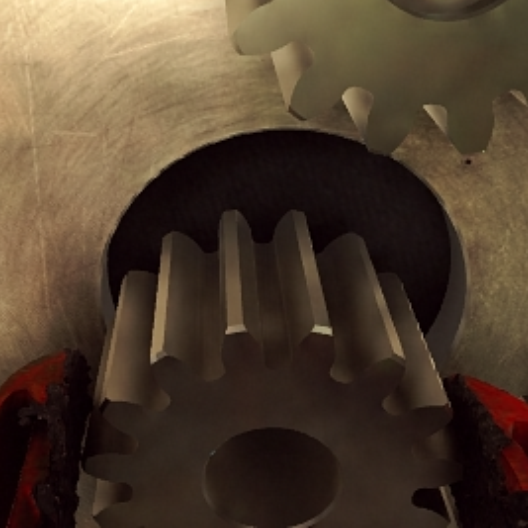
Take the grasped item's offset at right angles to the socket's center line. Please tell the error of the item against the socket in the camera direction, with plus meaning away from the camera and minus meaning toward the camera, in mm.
+5.2 mm
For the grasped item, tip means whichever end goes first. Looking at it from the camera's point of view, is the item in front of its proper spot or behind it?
behind
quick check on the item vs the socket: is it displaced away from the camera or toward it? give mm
away from the camera, 5.2 mm
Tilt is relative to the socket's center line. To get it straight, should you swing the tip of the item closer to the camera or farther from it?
farther
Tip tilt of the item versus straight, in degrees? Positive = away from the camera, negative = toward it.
-2°
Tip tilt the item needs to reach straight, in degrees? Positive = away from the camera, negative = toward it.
+2°
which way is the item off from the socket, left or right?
left
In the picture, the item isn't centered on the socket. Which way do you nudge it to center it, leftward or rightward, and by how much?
Rightward, 3.9 mm
